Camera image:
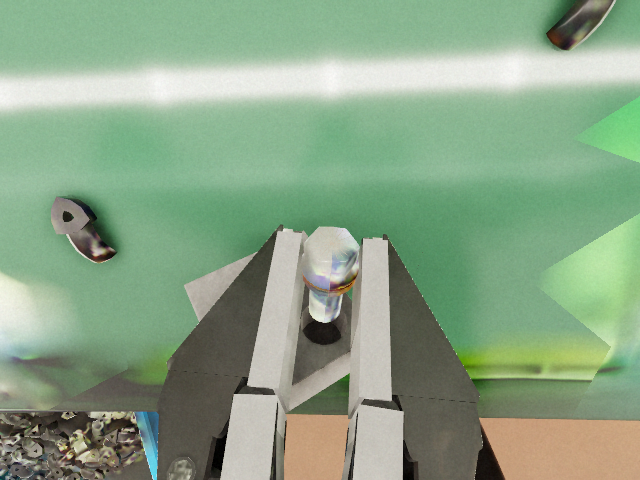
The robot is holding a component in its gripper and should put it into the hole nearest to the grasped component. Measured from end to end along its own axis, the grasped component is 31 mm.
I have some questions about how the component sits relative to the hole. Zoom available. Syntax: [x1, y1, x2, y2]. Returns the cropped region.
[260, 200, 450, 390]
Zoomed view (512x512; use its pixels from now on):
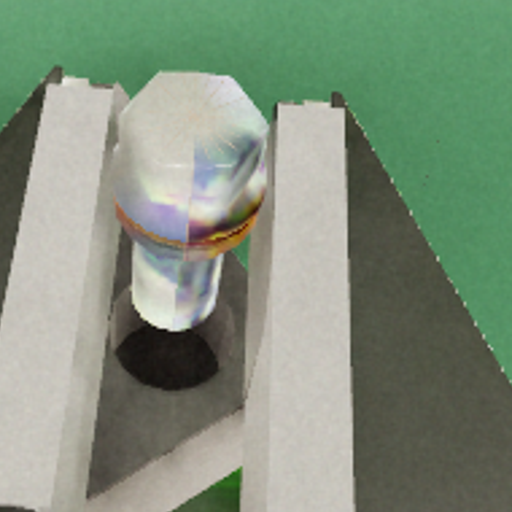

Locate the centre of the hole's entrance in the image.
(172, 327)

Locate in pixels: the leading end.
(173, 296)

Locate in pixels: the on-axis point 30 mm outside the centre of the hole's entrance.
(188, 217)

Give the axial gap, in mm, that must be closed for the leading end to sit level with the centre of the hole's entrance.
11 mm

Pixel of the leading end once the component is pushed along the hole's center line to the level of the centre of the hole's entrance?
(168, 329)

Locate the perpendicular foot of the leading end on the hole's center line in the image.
(177, 294)

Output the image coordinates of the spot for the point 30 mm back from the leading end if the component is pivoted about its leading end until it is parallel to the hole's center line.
(192, 164)

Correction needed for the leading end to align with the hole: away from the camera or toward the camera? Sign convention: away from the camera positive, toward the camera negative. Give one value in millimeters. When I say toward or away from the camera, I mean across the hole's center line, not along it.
0

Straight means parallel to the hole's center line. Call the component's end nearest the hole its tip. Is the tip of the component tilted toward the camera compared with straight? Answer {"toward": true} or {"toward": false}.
{"toward": true}

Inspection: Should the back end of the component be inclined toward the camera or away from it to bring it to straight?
The back end should be inclined 9° toward the camera.

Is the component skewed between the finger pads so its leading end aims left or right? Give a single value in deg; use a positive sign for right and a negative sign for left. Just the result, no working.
-2
